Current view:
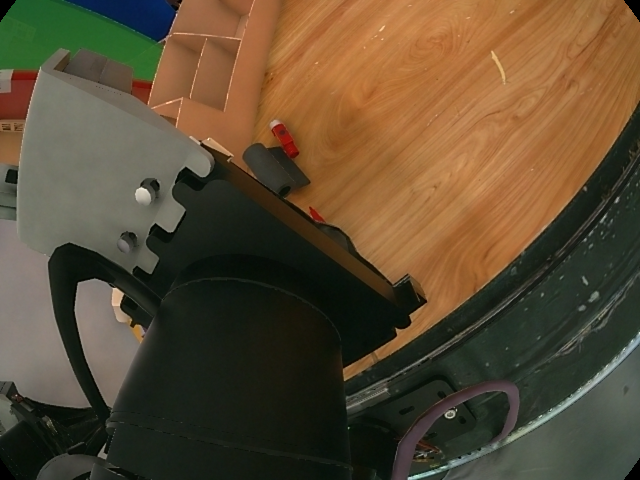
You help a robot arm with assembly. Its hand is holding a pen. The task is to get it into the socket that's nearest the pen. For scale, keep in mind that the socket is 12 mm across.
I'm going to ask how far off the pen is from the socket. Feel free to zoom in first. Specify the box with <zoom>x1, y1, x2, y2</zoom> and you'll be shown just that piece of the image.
<zoom>260, 150, 360, 250</zoom>
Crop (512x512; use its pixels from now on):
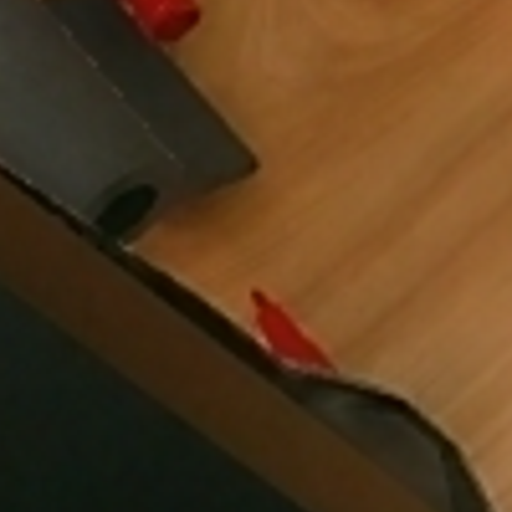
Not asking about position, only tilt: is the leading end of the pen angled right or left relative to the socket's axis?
Right
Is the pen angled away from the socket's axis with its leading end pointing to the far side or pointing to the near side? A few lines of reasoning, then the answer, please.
If it were straight, the pen would be seen about 70° from end-on
It's seen about 55° from end-on
Its tail end leans 70 - 55 = 15° to the near side, so its leading end points to the far side
Final answer: Far side
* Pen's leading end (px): (253, 289)
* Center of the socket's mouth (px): (125, 212)
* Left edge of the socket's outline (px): (94, 237)
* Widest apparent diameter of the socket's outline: 78 px
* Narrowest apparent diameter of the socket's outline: 33 px
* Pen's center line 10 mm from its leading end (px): (284, 338)
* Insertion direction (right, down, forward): [-0.61, -0.76, 0.22]
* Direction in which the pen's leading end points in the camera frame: [-0.46, -0.76, 0.46]
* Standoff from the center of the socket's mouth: 23.7 mm
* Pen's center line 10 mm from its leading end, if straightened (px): (295, 340)
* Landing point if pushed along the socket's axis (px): (161, 176)
